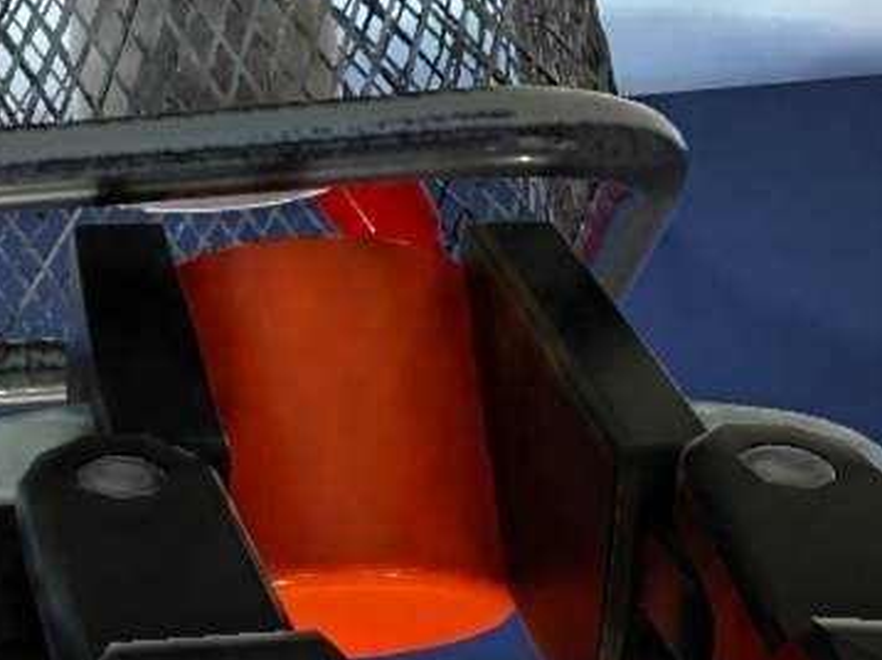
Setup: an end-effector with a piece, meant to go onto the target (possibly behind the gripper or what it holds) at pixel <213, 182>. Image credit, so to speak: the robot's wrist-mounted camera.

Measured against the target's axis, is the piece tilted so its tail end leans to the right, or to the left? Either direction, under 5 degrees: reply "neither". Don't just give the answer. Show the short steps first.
Leading end at (297, 300)
20 mm back along its center line: (325, 553)
If it were straight, that would be at (321, 561)
The difference has a component of 4.1 px to the right
At about 13.43 px/mm, that's 4.1 / 13.43 = 0.3 mm
Its tail end leans asin(0.3 / 20) = 1° that way, so its leading end points to the left
So: neither

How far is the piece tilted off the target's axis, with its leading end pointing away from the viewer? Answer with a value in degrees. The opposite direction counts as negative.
10

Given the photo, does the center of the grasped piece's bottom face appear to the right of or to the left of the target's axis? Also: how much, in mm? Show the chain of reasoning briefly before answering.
Leading end at (297, 300), target at (213, 182)
Gap along the axis ≈ 13.2 mm
Pushed straight on, it lands at (282, 139)
Its miss has a component of 73.2 px to the right
Scale that way ≈ 11.99 px/mm
Offset = 73.2 / 11.99 = 6.1 mm
So: Right, 6.1 mm

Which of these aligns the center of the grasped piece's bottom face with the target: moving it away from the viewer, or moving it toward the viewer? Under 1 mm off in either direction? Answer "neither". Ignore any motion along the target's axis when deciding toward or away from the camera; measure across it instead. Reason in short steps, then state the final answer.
Leading end at (297, 300), target at (213, 182)
Gap along the axis ≈ 13.2 mm
Pushed straight on, it lands at (282, 139)
Its miss has a component of 38.3 px toward the viewer
Scale that way ≈ 2.87 px/mm
Offset = 38.3 / 2.87 = 13.3 mm
So: Away

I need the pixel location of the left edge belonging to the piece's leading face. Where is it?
(126, 313)
